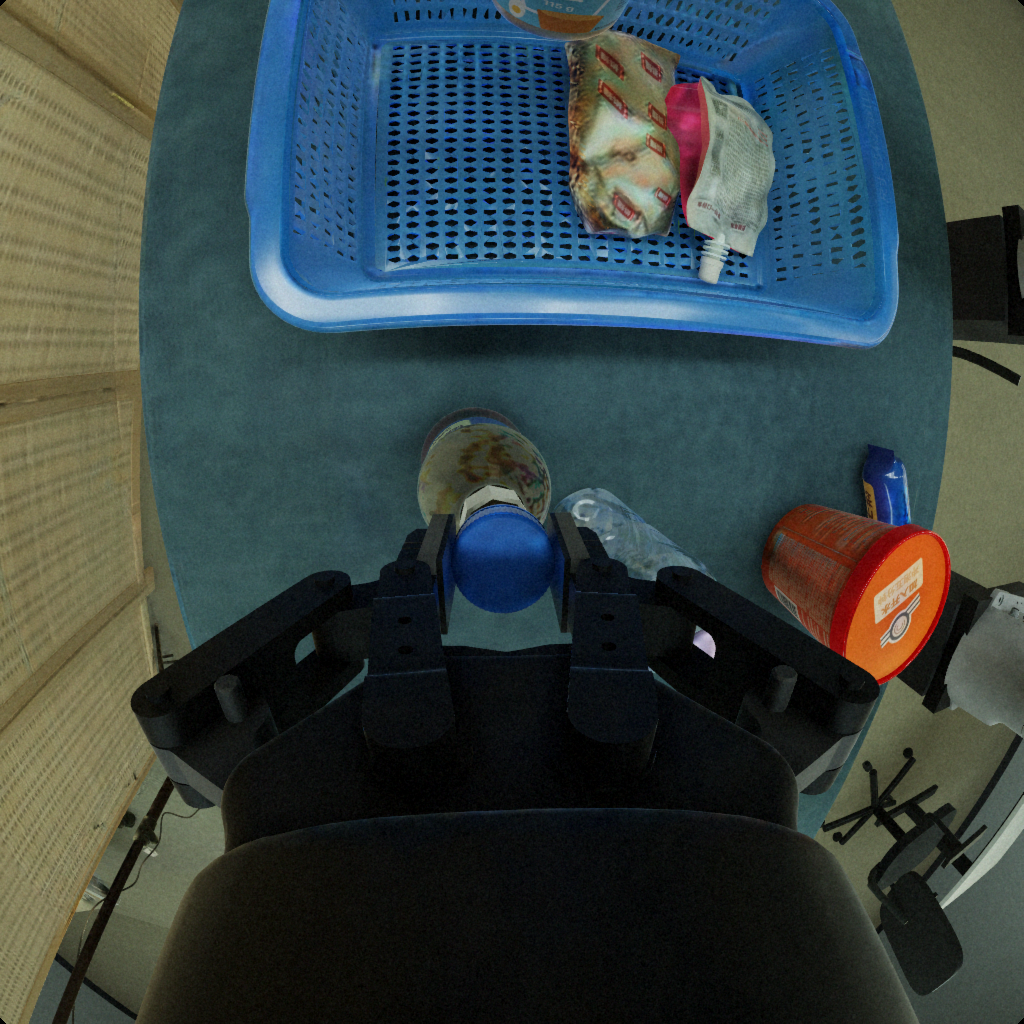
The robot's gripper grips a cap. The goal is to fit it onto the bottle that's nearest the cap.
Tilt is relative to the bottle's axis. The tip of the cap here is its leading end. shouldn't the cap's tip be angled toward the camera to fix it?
yes

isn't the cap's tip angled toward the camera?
no

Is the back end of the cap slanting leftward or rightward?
It slants leftward.

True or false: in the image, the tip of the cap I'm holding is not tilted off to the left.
True

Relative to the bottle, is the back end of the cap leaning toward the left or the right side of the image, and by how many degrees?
Toward the left side, 2 degrees

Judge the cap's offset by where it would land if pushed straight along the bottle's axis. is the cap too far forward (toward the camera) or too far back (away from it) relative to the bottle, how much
too far back, 3 mm

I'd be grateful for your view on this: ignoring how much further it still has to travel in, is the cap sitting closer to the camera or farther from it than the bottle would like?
farther

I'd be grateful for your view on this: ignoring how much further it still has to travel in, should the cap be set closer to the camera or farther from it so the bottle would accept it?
closer
